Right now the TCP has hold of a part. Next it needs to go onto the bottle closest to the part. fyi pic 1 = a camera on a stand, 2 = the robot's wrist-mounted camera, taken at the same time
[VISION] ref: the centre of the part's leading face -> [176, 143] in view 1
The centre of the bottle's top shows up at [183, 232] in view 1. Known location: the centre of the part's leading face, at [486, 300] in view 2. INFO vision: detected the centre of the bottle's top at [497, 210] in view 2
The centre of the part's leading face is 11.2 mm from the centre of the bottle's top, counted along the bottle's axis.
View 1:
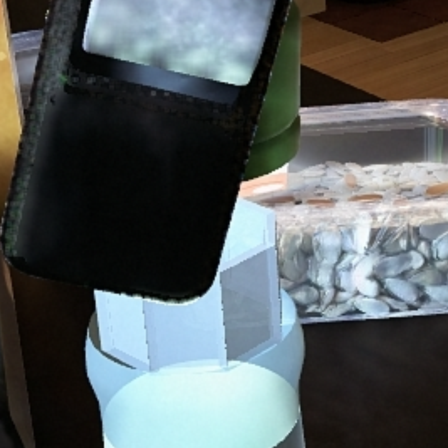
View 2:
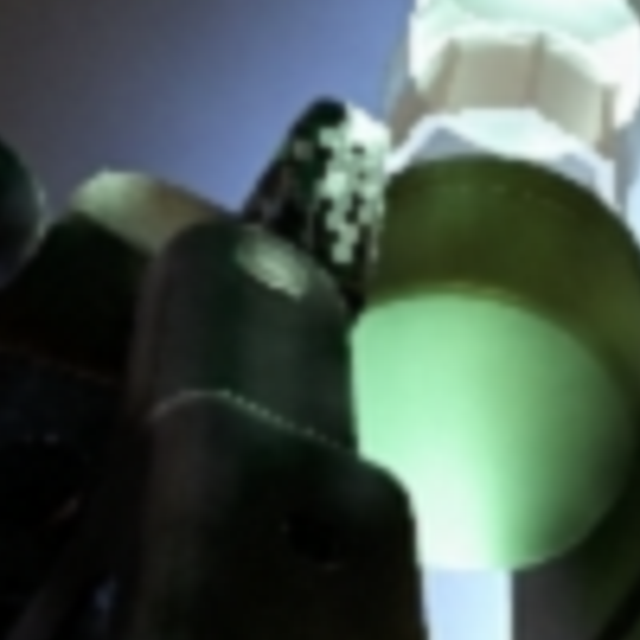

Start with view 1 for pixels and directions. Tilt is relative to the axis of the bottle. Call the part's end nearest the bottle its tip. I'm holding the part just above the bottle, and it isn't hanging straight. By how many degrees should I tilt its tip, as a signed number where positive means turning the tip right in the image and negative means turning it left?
4.0°

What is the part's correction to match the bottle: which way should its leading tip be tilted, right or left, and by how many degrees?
Right, 4.0 degrees

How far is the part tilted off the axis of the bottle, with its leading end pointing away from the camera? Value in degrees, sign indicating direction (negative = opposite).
-1.8

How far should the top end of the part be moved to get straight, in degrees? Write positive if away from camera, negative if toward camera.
-1.8°

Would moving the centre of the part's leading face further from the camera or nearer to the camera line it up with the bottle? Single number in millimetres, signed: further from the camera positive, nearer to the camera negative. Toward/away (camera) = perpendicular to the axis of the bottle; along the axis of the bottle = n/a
0.5

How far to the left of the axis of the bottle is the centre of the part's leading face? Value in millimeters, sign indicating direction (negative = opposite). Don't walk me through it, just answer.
-0.1

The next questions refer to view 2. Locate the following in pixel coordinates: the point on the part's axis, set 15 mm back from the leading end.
[460, 427]

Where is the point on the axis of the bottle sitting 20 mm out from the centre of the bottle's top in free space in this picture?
[464, 376]

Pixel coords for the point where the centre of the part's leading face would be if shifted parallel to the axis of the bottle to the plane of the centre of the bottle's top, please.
[503, 213]

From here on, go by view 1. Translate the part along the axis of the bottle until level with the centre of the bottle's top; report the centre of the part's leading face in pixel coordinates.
[185, 234]

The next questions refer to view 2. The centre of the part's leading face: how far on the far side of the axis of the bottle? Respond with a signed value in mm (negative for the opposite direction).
0.1
